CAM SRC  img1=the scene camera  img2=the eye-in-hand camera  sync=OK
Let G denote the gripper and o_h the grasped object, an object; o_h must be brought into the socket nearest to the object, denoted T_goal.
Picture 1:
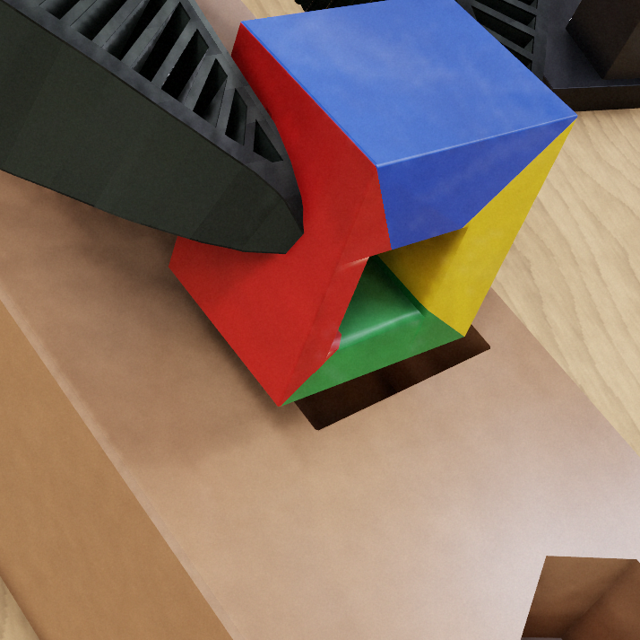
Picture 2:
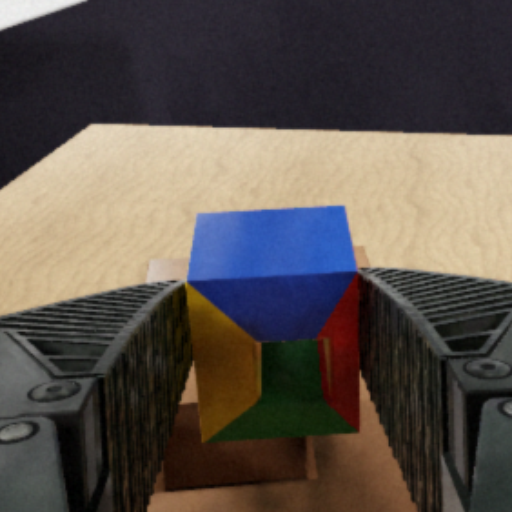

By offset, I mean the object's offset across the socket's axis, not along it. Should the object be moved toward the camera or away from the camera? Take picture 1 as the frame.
away from the camera
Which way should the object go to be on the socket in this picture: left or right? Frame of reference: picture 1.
right
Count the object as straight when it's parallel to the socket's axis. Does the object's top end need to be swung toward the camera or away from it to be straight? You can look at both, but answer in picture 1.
The top end needs to be swung toward the camera.
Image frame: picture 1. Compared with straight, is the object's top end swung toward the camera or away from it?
The top end is swung away from the camera.
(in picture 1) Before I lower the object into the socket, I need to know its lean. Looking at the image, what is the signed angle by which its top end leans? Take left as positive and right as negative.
3.9°
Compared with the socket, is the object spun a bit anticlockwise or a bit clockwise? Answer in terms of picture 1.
clockwise
